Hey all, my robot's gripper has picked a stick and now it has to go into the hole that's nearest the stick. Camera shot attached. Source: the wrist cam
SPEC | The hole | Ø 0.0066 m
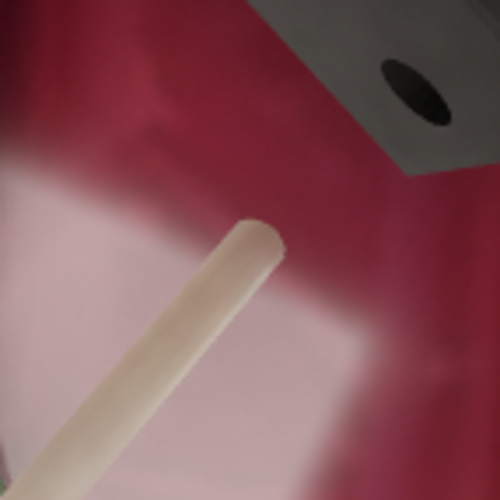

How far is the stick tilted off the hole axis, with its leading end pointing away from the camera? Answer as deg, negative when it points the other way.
25
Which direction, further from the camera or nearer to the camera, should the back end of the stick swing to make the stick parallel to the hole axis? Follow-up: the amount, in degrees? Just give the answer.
Further, 25°
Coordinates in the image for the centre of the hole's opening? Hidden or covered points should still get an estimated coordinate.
[415, 92]
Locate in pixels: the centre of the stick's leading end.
[262, 237]
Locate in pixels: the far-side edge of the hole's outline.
[404, 103]
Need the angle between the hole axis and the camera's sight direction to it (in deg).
71°
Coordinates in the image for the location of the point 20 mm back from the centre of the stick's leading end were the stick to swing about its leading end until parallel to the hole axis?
[65, 423]
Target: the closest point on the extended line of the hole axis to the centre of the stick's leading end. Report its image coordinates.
[262, 236]
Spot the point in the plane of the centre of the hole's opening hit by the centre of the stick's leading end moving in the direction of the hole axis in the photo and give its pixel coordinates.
[415, 94]
